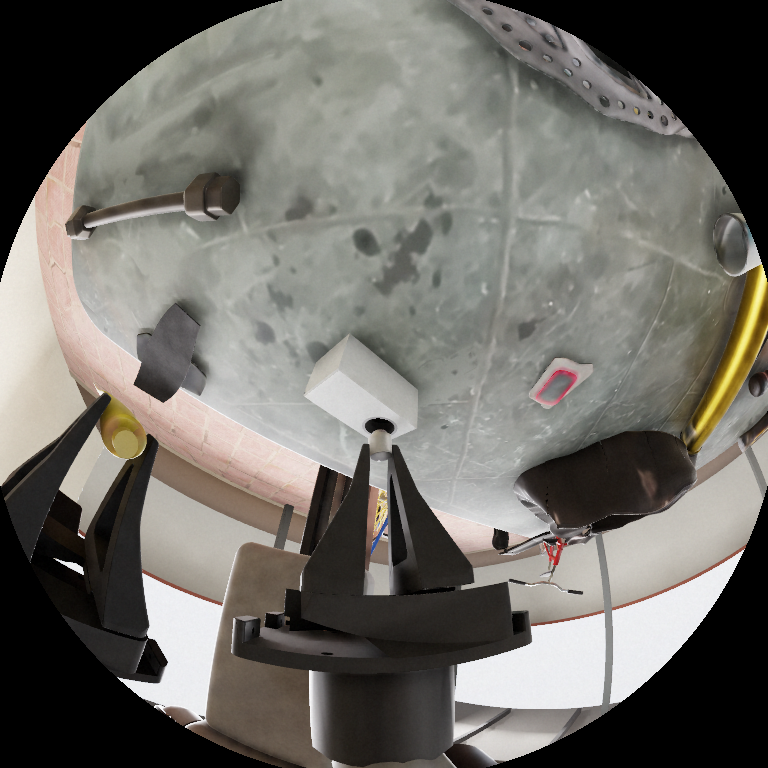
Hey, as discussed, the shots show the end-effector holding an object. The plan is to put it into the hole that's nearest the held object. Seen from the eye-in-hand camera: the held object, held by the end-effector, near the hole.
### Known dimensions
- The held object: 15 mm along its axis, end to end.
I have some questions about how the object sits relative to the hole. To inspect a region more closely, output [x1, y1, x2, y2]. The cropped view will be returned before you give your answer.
[330, 390, 430, 490]
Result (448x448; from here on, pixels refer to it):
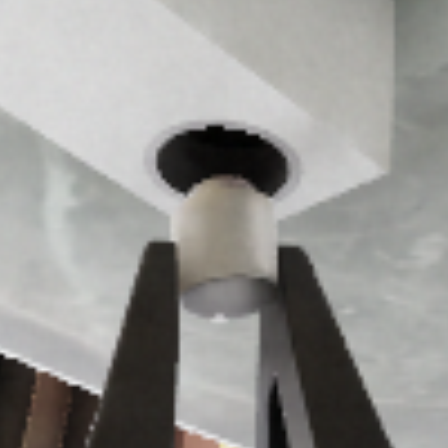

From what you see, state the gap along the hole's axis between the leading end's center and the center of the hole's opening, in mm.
3.9

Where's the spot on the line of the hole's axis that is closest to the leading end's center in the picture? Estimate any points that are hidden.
[218, 194]

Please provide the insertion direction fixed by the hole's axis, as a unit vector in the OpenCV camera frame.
[0.10, -0.71, 0.69]

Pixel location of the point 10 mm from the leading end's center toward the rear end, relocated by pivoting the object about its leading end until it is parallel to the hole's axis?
[211, 263]

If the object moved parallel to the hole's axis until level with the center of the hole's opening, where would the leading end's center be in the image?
[224, 166]

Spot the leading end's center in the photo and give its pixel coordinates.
[220, 192]

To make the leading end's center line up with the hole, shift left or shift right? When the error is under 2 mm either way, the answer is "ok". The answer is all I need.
ok

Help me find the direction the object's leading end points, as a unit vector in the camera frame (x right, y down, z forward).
[-0.10, -0.74, 0.67]

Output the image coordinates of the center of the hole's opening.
[222, 167]

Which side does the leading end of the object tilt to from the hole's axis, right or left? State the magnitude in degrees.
11° left

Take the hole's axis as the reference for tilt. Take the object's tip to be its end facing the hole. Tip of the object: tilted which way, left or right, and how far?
11° to the left

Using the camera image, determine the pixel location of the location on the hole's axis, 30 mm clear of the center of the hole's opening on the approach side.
[192, 391]

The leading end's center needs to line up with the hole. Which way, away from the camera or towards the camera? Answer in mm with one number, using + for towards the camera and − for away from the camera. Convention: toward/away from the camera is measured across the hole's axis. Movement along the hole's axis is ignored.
-0.4

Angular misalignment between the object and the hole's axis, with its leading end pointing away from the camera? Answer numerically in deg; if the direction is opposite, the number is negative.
-1

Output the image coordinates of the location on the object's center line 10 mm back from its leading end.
[228, 265]
